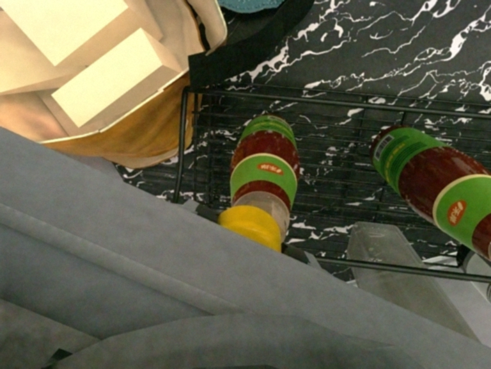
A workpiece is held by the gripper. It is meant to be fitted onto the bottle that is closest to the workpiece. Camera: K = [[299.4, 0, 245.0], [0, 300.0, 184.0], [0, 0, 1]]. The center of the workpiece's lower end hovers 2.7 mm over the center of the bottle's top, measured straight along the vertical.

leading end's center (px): (245, 236)
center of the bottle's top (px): (257, 238)
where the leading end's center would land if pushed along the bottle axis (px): (246, 233)

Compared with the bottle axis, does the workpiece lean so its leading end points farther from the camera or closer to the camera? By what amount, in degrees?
farther, 1 degree

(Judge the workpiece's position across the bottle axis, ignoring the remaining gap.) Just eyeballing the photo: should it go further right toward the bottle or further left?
It should go further right.

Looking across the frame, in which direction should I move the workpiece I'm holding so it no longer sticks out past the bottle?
To the right.

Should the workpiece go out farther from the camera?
Yes

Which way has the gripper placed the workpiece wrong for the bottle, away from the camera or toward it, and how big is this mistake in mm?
Toward the camera, 1.8 mm.

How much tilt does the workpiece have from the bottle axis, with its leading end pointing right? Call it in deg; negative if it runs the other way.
0
